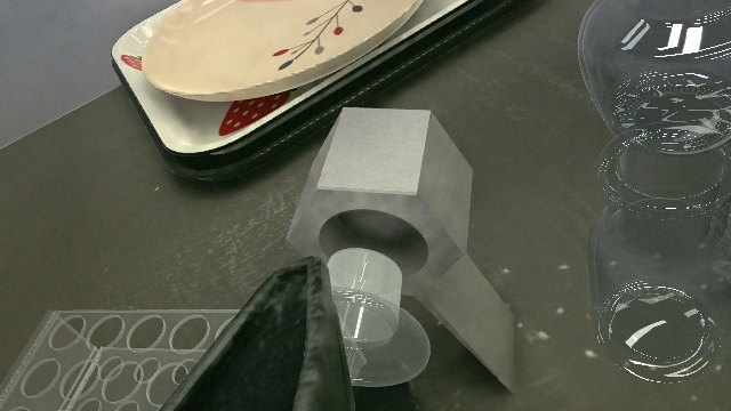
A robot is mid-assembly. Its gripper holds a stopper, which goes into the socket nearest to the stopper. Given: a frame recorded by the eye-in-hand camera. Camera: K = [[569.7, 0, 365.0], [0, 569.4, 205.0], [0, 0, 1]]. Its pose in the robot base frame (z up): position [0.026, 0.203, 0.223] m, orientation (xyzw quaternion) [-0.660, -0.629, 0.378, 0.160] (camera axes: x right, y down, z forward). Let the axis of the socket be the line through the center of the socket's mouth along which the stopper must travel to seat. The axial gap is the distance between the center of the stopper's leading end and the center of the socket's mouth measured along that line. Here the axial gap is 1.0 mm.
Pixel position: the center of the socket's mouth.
(373, 247)
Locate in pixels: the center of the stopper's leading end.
(364, 272)
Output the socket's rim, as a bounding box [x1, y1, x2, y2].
[318, 209, 428, 280]
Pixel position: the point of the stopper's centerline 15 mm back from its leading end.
(352, 321)
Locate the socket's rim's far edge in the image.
(366, 278)
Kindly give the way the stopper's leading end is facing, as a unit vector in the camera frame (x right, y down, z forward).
[0.19, -0.71, 0.68]
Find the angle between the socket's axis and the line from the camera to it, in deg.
52
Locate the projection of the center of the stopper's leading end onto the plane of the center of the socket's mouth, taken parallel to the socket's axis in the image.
(365, 269)
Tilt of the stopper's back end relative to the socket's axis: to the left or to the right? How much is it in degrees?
1 degree left
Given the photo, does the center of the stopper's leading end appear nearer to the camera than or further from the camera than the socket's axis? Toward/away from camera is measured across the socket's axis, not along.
Further
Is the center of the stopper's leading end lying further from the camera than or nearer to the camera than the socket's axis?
Further
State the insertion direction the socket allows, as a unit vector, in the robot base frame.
[-0.99, 0.11, 0.00]
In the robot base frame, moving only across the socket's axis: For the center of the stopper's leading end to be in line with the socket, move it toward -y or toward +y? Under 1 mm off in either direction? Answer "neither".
+y
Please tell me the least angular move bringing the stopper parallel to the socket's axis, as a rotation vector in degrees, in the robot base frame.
[0, 1, 0]
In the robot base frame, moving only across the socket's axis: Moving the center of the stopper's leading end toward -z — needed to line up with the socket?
No
